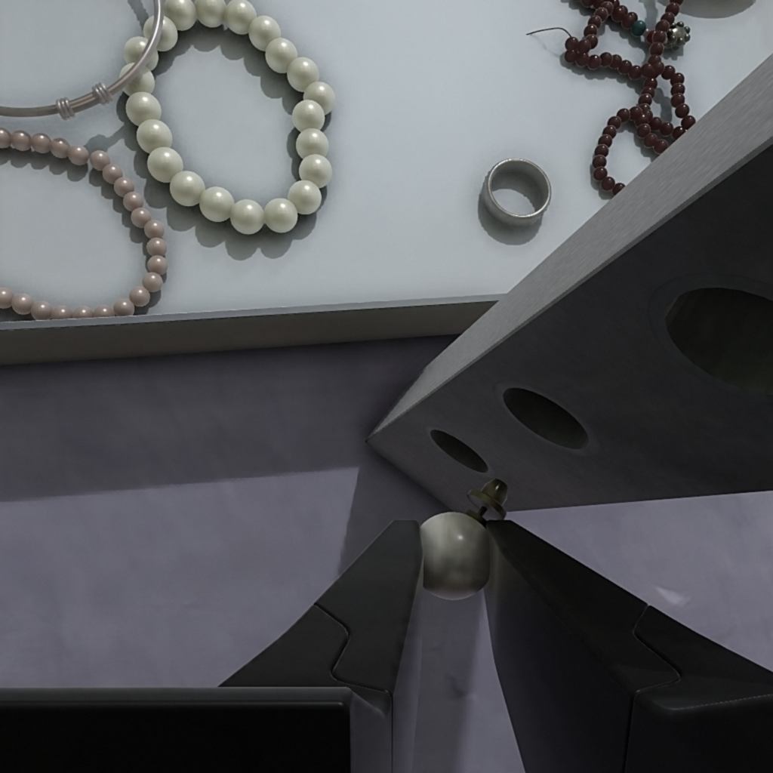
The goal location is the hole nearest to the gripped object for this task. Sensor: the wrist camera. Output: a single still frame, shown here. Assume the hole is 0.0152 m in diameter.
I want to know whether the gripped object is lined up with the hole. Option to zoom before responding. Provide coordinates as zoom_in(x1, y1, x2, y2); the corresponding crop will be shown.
zoom_in(390, 370, 690, 670)
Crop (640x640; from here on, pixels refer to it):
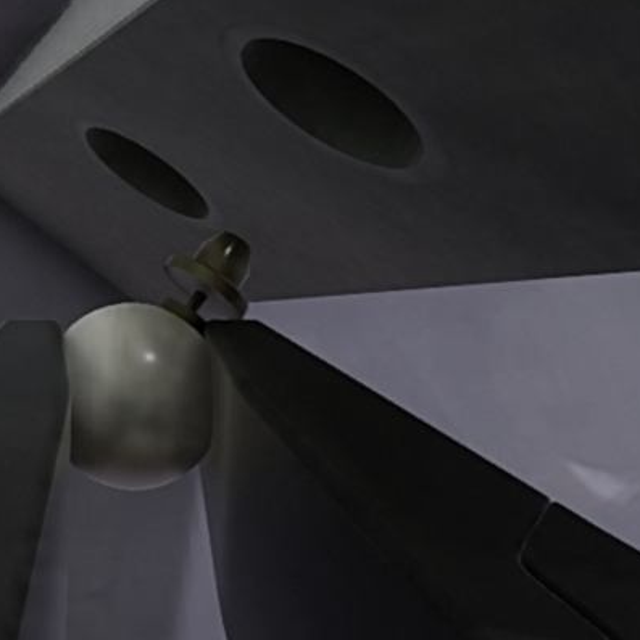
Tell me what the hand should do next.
Shift the gripped object 4.7 mm toward the viewer. Then push it straight in.
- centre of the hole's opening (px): (329, 104)
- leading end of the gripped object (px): (239, 239)
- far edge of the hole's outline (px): (309, 134)
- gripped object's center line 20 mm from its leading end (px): (84, 465)
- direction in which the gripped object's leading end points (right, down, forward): [0.59, -0.76, 0.28]
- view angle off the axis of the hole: 68.3 degrees
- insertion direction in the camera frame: [0.58, -0.76, 0.28]
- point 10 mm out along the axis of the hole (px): (257, 213)
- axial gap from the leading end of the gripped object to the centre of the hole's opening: 11.0 mm
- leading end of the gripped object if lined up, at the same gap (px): (249, 224)
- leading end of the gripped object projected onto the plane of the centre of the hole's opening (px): (316, 123)
